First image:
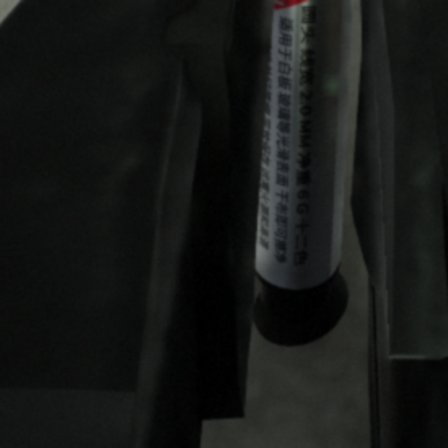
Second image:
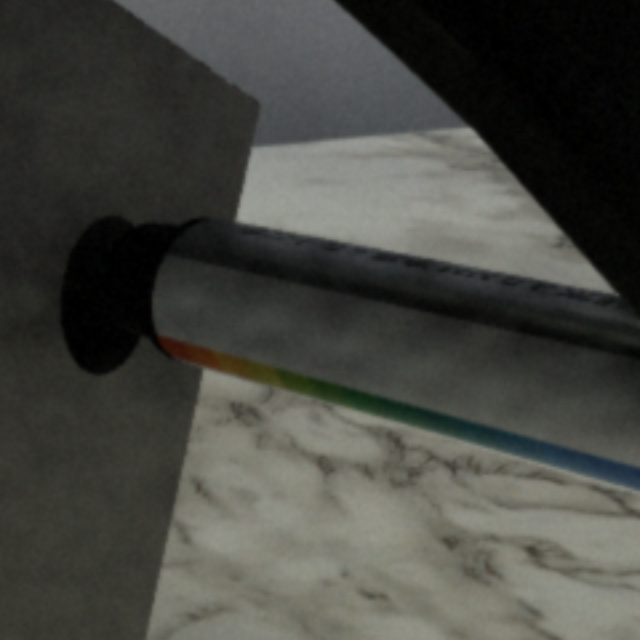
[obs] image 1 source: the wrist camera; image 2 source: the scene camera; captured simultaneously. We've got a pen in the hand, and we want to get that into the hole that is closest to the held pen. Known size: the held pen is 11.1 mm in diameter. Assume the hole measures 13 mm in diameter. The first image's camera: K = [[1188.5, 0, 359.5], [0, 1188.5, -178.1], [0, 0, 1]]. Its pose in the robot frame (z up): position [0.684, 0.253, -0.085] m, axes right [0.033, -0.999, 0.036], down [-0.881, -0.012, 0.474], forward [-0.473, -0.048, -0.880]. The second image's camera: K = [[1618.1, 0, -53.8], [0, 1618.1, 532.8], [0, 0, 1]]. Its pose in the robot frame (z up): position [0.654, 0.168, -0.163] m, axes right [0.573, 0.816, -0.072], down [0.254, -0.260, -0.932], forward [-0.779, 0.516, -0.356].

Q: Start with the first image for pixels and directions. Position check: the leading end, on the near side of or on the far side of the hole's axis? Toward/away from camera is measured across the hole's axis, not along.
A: near side
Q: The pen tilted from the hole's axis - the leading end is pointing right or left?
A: left
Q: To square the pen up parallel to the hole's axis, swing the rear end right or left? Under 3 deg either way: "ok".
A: left
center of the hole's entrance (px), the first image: [300, 303]
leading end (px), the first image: [295, 297]
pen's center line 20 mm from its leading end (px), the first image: [298, 179]
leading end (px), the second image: [141, 276]
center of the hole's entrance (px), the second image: [107, 296]
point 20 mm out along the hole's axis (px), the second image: [330, 319]
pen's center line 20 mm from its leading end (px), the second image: [328, 321]
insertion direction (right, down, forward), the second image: [-0.77, -0.18, 0.62]
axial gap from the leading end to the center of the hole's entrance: 3.5 mm
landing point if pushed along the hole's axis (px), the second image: [105, 273]
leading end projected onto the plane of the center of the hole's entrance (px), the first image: [301, 314]
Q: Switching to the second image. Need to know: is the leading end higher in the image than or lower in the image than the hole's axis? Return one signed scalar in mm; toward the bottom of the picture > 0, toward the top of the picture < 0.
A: -1.8
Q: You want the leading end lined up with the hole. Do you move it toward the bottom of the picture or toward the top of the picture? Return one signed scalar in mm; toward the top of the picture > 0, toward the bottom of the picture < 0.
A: -1.8
